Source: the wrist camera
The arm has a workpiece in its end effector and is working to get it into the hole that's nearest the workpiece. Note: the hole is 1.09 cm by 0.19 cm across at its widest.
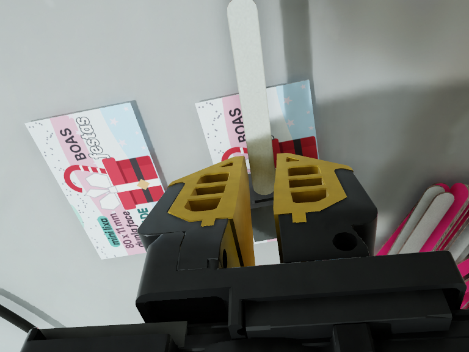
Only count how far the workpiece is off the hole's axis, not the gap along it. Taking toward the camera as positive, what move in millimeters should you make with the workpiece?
-2.3 mm

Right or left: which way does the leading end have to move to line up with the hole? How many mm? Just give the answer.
0.1 mm left

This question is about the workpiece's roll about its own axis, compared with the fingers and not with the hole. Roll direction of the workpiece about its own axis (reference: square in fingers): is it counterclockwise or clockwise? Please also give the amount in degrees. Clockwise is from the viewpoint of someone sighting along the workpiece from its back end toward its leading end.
3° counterclockwise

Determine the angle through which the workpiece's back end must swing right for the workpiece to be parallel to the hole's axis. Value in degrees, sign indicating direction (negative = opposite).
-4

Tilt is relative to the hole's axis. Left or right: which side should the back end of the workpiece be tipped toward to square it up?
Left

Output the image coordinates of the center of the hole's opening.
(266, 199)

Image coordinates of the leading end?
(265, 194)

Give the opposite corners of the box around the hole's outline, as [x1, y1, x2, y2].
[254, 196, 279, 203]

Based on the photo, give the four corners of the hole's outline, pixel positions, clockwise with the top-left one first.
(254, 200), (278, 196), (279, 199), (254, 203)

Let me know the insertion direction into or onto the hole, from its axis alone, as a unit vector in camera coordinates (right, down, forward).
[0.22, 0.79, 0.57]

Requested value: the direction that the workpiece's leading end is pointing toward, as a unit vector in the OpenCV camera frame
[0.14, 0.81, 0.57]

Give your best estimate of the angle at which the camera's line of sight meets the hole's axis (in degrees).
51

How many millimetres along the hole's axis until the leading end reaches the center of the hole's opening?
5.0 mm

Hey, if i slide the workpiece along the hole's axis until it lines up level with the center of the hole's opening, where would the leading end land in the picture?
(267, 203)

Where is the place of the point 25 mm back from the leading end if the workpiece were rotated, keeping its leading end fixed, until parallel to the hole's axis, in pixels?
(254, 145)
